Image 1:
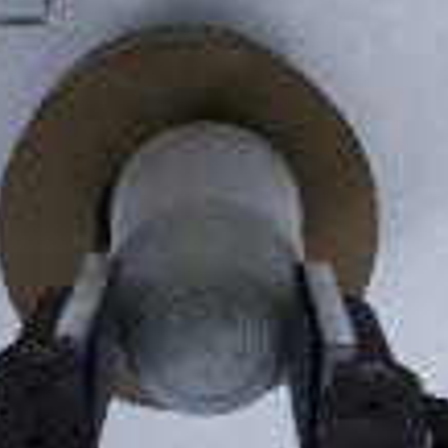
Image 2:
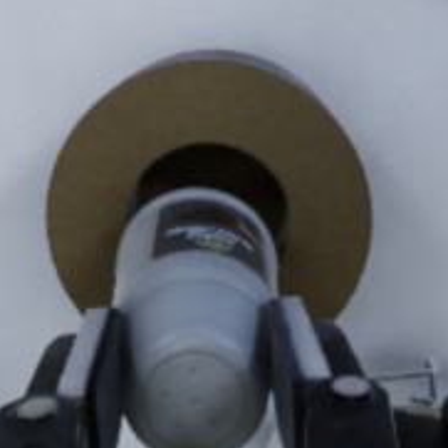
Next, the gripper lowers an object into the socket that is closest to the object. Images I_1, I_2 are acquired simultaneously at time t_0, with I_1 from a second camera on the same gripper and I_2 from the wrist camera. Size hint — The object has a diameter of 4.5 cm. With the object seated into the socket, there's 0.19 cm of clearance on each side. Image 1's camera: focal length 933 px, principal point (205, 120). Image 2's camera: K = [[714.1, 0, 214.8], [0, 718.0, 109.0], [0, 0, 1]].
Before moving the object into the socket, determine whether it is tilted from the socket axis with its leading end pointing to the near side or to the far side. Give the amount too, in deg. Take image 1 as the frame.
0°
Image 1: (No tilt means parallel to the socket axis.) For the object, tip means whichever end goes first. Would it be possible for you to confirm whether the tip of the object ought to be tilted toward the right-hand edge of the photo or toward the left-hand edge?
It ought to be tilted toward the left-hand edge.
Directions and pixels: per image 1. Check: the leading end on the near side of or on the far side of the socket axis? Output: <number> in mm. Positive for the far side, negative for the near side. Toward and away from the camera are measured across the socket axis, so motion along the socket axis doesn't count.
-8
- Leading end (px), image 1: (205, 213)
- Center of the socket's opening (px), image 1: (189, 234)
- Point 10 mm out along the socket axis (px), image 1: (191, 247)
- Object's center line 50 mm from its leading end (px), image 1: (206, 298)
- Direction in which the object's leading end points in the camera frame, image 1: [0.00, -0.22, 0.98]
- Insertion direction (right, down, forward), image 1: [-0.06, -0.20, 0.98]
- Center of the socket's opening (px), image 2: (207, 224)
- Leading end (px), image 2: (196, 264)
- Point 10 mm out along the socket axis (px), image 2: (206, 235)
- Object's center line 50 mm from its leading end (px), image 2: (195, 345)
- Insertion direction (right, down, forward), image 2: [0.04, -0.15, 0.99]
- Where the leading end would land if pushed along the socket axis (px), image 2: (198, 252)
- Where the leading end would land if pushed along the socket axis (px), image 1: (203, 202)
